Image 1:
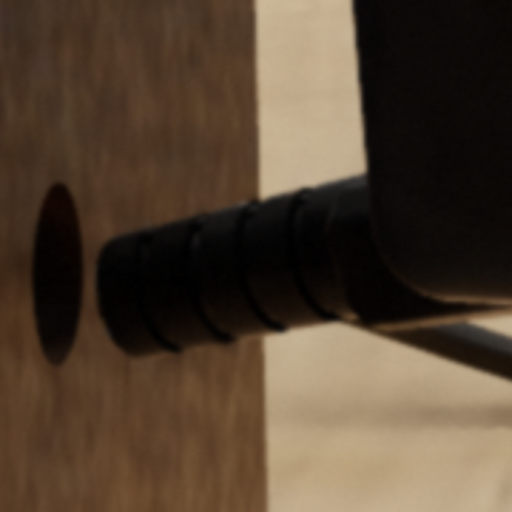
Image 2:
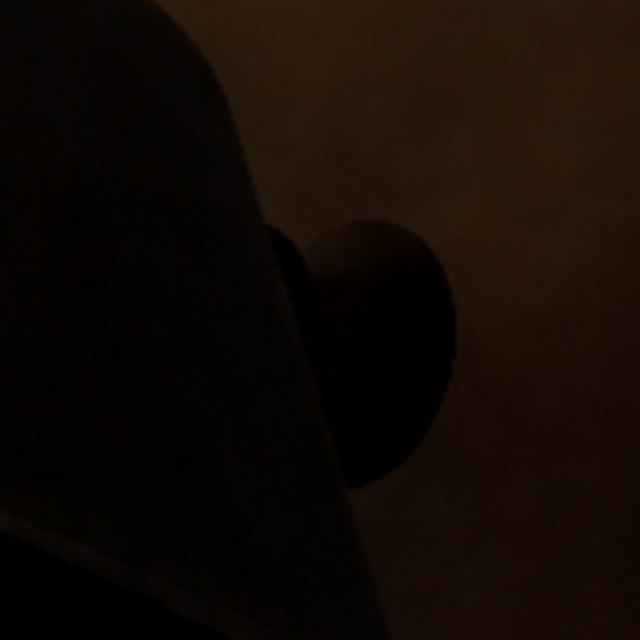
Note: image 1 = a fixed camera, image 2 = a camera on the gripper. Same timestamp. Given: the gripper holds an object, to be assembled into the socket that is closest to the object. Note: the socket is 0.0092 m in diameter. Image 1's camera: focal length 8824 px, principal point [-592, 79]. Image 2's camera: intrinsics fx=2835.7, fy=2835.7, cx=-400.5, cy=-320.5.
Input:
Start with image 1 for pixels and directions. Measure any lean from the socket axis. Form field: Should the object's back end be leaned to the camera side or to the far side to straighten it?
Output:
The back end should be leaned 14° to the far side.

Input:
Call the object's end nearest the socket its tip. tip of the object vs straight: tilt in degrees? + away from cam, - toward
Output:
+14°

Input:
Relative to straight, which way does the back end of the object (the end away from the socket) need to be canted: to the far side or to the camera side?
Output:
Far side

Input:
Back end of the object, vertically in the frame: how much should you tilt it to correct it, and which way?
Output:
12°, down

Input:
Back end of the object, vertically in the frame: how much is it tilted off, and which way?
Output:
12°, up

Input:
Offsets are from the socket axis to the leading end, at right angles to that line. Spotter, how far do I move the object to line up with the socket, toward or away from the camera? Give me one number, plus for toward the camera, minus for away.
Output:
+2 mm

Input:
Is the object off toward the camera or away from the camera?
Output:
away from the camera

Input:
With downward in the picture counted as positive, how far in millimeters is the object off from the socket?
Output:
+1 mm
